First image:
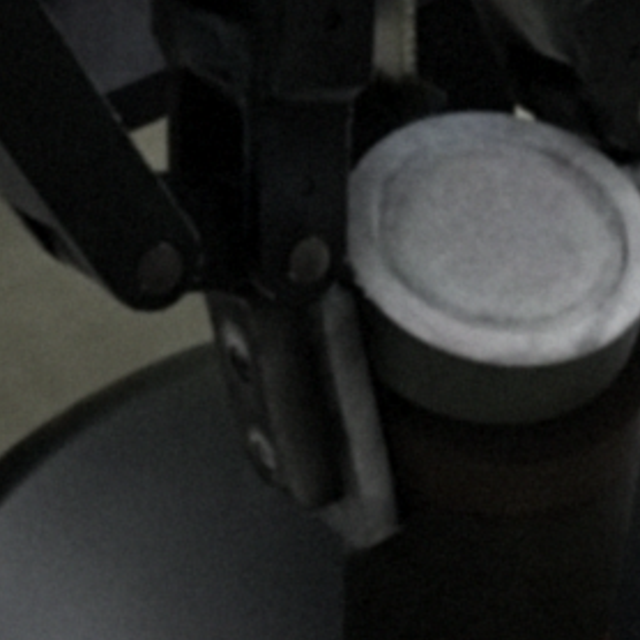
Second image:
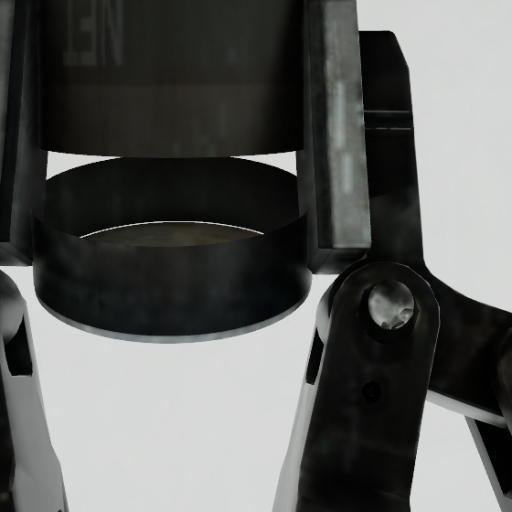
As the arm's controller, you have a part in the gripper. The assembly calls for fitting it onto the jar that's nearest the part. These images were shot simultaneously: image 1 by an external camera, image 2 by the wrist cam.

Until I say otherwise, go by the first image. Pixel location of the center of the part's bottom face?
(483, 294)

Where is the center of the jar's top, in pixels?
(501, 348)

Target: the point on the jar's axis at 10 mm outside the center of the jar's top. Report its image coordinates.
(506, 291)

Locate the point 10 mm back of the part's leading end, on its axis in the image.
(497, 245)

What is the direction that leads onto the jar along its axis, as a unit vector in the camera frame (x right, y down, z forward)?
[-0.03, 0.74, 0.67]

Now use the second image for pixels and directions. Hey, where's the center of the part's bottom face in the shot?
(170, 193)

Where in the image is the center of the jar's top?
(174, 145)

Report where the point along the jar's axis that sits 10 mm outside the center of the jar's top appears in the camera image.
(174, 212)

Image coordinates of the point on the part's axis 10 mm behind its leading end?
(172, 258)

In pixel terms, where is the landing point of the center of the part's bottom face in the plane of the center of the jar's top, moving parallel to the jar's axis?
(170, 147)

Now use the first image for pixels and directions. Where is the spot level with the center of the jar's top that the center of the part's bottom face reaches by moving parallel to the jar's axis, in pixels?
(480, 331)

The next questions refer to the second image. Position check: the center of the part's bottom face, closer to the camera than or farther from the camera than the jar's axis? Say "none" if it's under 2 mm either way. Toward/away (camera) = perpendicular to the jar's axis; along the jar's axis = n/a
closer

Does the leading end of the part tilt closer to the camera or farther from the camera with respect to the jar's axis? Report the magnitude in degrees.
11 degrees closer

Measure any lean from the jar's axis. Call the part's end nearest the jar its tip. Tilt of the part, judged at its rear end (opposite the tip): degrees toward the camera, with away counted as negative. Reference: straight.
-11°
